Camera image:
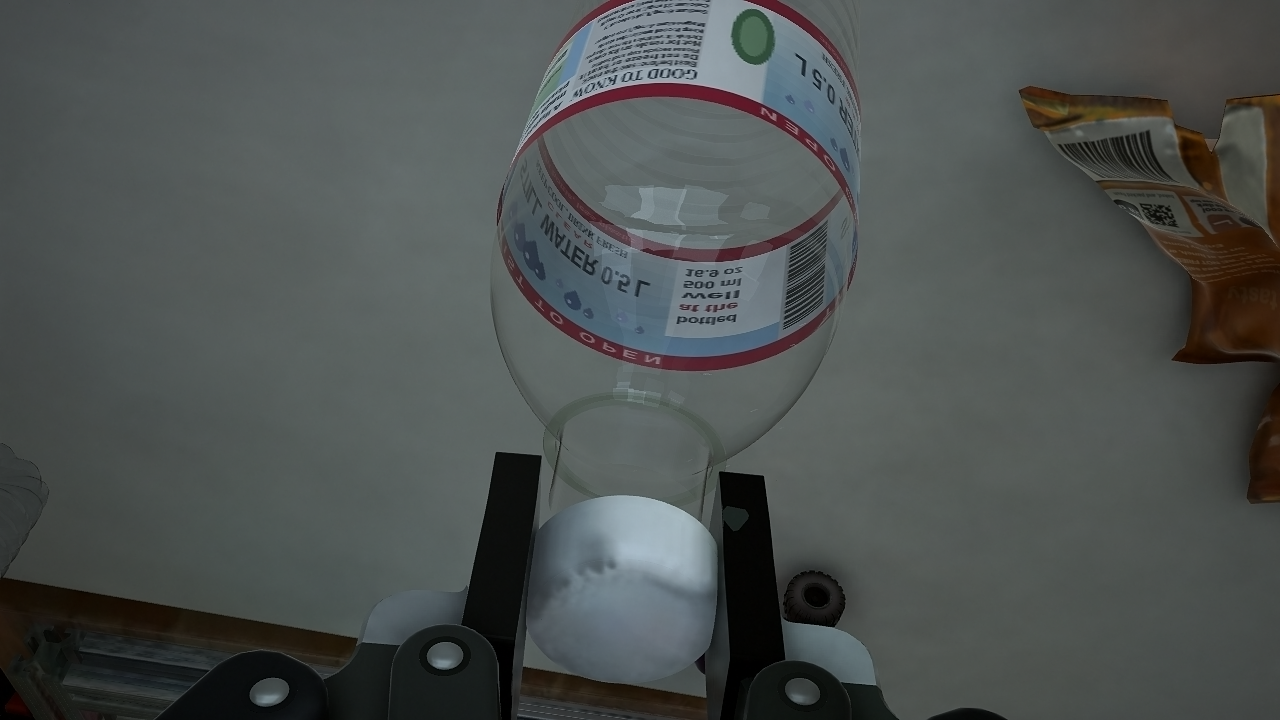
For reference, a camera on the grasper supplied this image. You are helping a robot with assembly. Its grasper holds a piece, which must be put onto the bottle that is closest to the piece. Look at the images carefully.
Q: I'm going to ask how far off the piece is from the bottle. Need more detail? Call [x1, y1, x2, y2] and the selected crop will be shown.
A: [490, 350, 820, 680]
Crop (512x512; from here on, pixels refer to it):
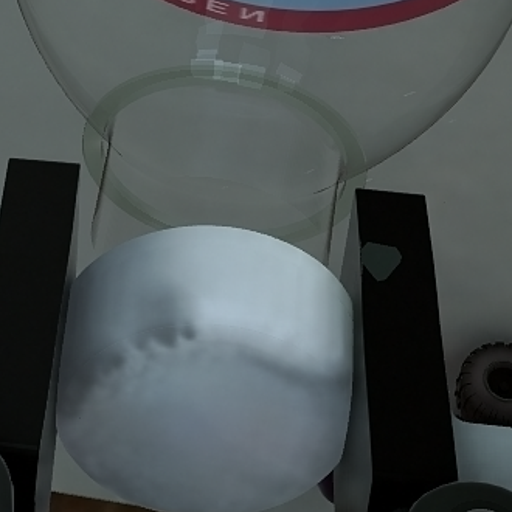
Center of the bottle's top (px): (209, 250)
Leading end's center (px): (208, 331)
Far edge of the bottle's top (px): (198, 315)
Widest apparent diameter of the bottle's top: 240 px
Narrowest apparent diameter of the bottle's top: 137 px
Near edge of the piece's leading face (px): (223, 222)
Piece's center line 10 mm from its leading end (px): (205, 413)
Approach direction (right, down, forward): [0.13, -0.73, 0.67]
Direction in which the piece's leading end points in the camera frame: [0.01, -0.60, 0.80]
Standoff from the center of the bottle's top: 4.3 mm
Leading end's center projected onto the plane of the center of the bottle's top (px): (214, 294)
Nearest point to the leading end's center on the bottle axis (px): (202, 288)
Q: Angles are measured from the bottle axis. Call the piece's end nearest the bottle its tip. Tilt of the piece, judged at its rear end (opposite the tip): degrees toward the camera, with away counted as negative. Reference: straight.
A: 12°
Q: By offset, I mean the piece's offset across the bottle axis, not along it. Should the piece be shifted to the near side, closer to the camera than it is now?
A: Yes
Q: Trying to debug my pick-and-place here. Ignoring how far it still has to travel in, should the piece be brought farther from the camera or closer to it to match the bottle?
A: Closer
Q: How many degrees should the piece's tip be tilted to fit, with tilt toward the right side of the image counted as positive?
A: 5°
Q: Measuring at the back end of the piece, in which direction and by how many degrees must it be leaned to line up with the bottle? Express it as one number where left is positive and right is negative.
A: +5°
